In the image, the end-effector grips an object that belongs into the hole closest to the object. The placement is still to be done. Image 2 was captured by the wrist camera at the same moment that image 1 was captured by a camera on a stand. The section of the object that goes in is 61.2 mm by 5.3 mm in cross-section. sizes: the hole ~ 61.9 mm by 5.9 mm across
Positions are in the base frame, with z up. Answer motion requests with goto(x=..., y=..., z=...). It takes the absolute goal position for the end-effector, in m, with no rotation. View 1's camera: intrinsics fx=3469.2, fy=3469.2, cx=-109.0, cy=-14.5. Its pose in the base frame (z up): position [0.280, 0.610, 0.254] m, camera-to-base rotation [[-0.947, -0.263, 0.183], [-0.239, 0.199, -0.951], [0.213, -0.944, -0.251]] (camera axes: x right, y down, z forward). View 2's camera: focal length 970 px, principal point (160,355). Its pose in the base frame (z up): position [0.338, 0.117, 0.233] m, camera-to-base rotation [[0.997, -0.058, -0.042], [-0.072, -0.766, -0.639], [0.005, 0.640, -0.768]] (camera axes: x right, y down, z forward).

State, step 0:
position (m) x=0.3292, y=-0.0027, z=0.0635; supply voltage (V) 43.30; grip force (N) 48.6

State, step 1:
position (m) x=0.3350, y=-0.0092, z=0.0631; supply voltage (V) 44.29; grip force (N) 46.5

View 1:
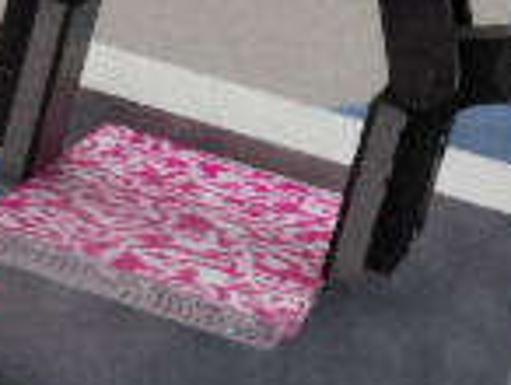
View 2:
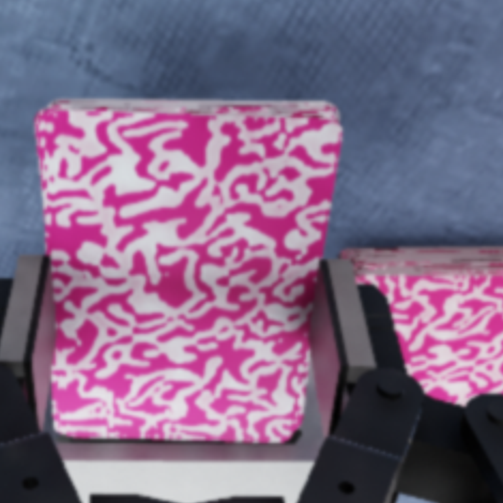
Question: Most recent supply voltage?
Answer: 44.29 V
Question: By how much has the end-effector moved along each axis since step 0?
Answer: x=0.0058, y=-0.0065, z=-0.0004
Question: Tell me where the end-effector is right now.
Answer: x=0.3350, y=-0.0092, z=0.0631
